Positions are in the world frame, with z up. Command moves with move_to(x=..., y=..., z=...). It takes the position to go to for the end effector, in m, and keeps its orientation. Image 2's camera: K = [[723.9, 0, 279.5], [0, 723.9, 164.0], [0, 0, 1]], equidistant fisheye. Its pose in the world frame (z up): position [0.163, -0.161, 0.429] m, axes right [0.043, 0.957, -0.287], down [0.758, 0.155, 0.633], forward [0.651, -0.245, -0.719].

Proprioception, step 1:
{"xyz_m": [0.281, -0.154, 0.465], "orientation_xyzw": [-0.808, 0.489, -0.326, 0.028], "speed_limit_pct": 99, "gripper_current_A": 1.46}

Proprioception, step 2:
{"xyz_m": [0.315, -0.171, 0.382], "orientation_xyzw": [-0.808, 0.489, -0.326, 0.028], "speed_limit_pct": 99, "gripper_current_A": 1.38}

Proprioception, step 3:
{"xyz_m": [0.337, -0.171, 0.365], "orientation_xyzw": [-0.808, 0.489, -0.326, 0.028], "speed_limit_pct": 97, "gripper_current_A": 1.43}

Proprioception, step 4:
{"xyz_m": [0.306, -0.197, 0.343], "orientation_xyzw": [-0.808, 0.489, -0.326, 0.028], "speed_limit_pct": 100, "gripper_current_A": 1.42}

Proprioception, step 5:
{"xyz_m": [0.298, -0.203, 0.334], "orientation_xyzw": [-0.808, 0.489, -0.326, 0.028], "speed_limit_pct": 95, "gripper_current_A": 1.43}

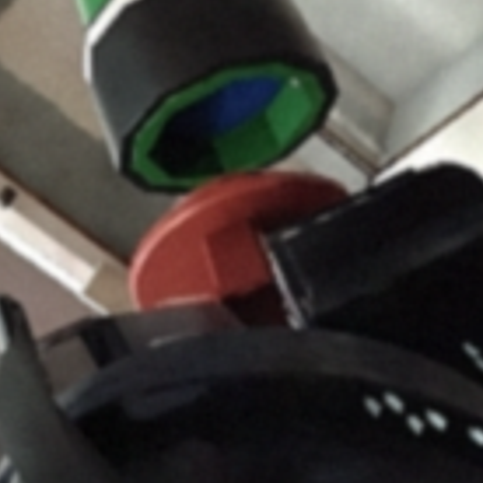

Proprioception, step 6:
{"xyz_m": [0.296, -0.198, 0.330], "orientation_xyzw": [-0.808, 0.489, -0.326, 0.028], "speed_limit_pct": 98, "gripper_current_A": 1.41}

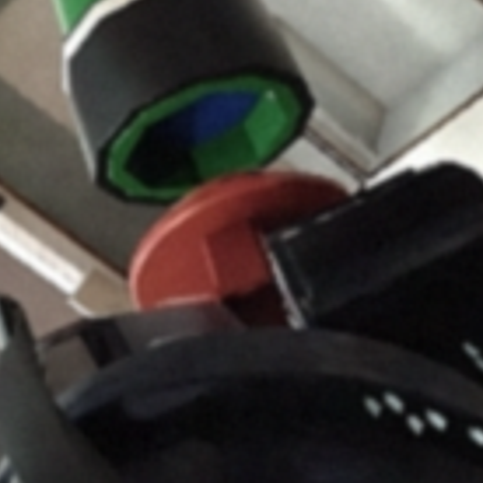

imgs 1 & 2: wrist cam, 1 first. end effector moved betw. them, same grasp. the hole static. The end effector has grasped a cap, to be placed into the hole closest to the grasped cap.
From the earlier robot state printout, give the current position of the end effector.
[0.296, -0.198, 0.330]
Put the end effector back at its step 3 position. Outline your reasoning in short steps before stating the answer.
Now at [0.296, -0.198, 0.330]
Move by [0.041, 0.027, 0.035]
x: 0.296 + 0.041 = 0.337
y: -0.198 + 0.027 = -0.171
z: 0.330 + 0.035 = 0.365
Answer: move_to(x=0.337, y=-0.171, z=0.365)
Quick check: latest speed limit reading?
98%
